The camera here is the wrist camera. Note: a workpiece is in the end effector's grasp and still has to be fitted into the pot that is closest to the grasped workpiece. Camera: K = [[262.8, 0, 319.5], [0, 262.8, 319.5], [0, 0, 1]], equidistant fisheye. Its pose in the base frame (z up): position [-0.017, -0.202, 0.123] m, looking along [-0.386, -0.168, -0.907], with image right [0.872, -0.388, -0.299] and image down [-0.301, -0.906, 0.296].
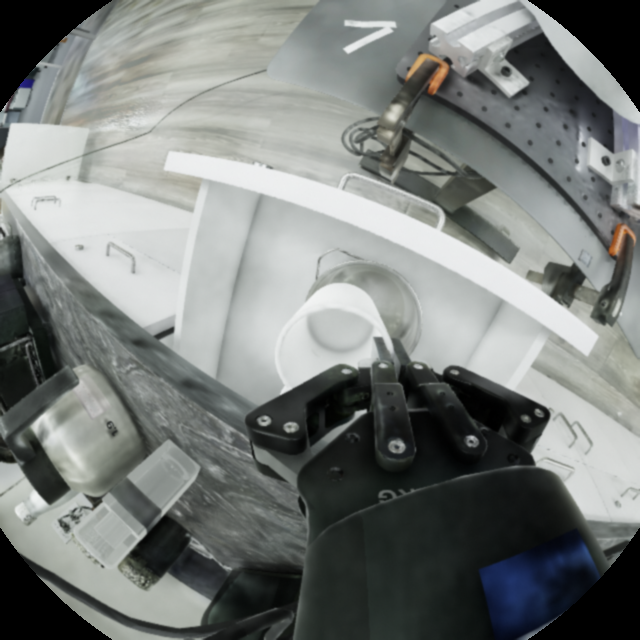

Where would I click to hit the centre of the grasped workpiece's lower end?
(340, 318)

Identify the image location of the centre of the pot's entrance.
(361, 321)

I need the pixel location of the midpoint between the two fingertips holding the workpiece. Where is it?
(384, 350)

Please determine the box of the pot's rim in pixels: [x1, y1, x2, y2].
[307, 264, 418, 372]

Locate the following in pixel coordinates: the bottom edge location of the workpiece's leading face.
(339, 352)

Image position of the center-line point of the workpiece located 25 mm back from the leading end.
(339, 328)

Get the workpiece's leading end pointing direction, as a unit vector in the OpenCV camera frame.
[0.12, -0.32, 0.94]

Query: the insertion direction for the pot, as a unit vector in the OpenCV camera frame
[0.30, -0.30, 0.91]

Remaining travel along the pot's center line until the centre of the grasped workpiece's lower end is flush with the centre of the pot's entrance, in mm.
Can't tell exactly from this far: roughly 10 to 37 mm. A closer look would help.

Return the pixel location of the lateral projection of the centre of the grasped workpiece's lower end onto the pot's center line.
(356, 331)

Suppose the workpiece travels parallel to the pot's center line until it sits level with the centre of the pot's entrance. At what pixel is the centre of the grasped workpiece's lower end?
(347, 310)

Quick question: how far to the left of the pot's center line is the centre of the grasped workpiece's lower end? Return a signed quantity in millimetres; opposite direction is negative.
14.2

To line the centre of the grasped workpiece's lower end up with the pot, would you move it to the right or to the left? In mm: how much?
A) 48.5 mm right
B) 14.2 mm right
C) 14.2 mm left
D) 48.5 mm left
B

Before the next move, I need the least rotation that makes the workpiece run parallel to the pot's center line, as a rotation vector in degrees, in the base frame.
[-5, -9, 0]

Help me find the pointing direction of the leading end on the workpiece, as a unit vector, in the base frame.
[-0.16, 0.08, -0.98]

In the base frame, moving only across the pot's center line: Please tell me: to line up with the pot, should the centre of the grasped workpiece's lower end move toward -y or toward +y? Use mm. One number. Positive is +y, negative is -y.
-15.3

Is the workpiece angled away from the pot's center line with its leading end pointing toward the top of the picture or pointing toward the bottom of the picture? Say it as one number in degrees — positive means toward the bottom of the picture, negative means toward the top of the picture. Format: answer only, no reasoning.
0

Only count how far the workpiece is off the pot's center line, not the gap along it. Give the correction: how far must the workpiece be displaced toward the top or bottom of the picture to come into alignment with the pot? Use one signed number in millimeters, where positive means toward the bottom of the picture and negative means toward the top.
+10.5 mm

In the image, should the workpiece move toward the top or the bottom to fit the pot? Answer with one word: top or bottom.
bottom

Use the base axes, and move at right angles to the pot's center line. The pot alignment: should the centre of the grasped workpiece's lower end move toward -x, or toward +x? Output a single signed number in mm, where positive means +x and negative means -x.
8.7

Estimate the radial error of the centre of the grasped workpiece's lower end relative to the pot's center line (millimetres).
17.6

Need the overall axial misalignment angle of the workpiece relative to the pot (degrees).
10
